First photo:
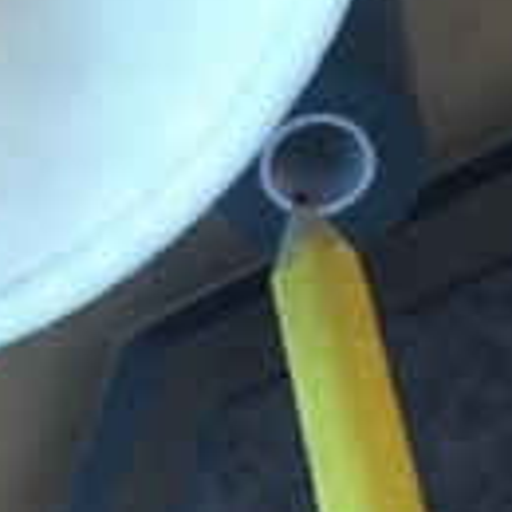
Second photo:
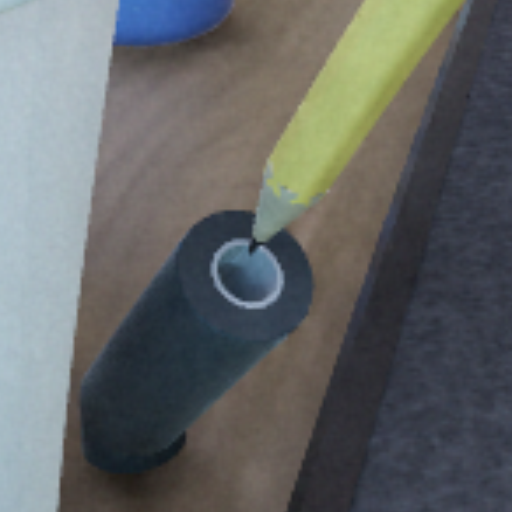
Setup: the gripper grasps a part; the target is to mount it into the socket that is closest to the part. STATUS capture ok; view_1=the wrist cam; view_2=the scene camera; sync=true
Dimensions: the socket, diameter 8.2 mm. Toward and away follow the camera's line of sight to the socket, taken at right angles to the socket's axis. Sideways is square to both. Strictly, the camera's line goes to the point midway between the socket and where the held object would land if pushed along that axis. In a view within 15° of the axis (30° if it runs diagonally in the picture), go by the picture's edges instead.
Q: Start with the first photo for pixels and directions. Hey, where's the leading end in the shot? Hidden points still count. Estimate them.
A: (298, 194)
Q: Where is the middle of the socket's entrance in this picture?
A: (317, 165)
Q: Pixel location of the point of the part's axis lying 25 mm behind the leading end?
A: (330, 332)
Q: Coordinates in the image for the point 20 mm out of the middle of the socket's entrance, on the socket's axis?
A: (332, 296)
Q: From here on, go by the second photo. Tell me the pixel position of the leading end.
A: (249, 252)
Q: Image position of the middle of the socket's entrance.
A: (247, 273)
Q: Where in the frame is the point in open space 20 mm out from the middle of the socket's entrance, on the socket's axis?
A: (314, 201)
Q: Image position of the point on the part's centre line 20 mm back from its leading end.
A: (310, 156)
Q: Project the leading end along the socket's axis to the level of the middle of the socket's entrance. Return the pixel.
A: (230, 274)
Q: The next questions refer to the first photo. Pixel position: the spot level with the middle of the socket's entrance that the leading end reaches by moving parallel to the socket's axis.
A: (293, 152)
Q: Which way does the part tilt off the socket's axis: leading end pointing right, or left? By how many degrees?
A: 3 degrees left
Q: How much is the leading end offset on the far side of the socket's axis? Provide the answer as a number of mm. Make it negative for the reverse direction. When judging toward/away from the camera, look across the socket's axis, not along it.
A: -2
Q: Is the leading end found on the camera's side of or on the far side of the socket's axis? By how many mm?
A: 2 mm to the camera's side
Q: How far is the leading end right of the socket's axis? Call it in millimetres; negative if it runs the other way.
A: -2
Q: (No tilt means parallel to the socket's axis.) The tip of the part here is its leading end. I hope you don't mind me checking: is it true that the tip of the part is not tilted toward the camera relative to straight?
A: Yes
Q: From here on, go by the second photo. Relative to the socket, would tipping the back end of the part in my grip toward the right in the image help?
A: Yes
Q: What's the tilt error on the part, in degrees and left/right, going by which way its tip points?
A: 6° right
